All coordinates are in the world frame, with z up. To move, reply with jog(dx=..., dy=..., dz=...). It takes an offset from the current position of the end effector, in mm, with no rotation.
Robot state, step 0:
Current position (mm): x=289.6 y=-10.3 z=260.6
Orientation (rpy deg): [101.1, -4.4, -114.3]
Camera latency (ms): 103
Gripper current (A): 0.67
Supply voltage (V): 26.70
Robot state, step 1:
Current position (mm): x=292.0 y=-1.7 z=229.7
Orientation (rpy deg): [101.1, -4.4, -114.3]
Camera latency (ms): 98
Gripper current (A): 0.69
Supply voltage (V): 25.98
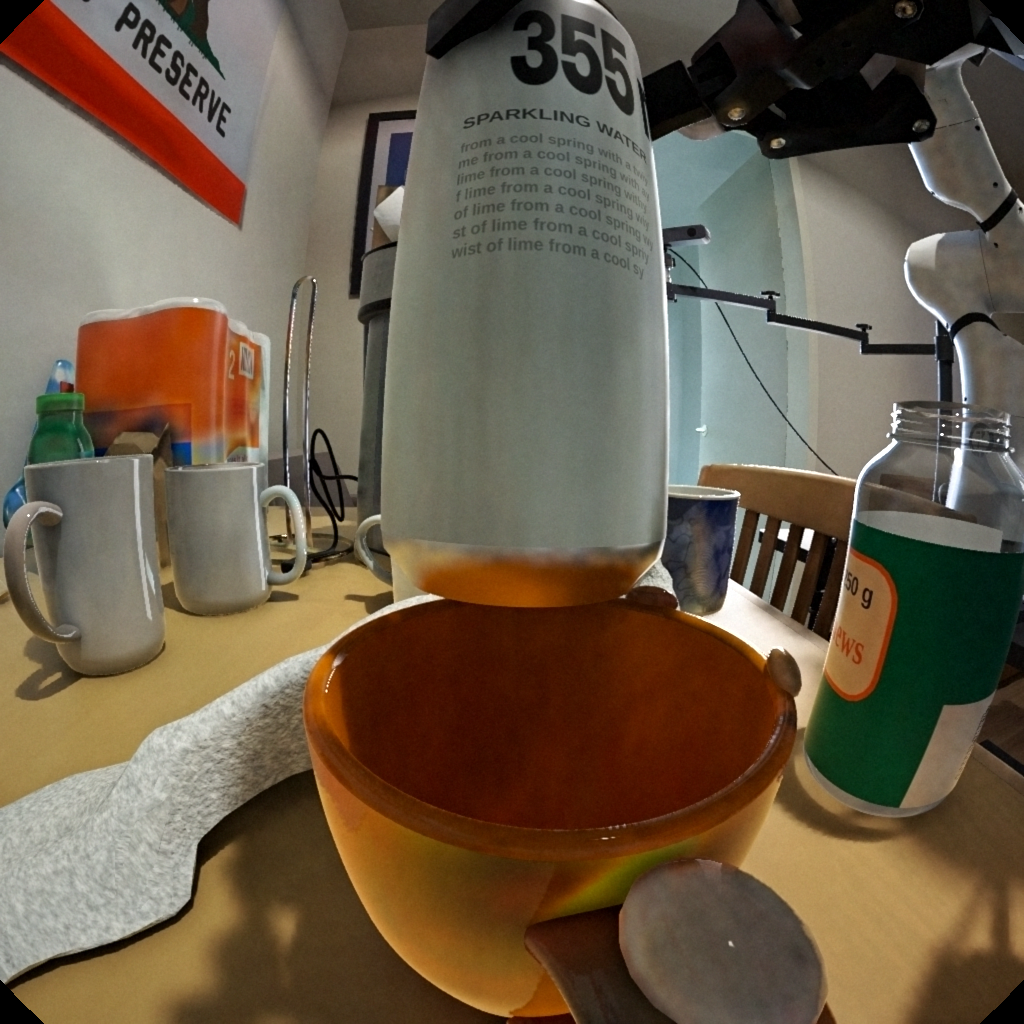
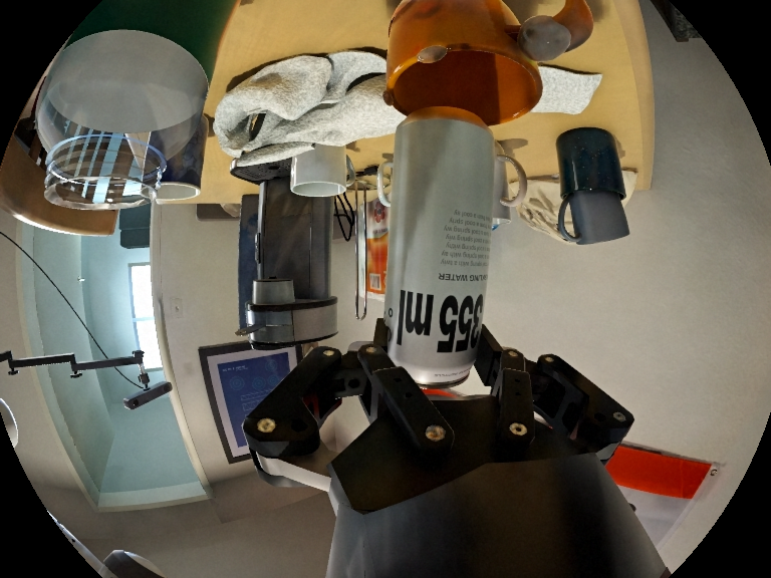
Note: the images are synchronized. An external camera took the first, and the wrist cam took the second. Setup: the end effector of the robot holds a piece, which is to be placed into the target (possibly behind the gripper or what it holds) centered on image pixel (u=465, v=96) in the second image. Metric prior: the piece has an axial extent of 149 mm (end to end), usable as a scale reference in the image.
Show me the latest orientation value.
[101.1, -4.4, -114.3]

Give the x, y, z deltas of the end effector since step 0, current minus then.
x=2.4 y=8.6 z=-30.9

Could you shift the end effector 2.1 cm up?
jog(dx=0.0, dy=0.0, dz=21.0)
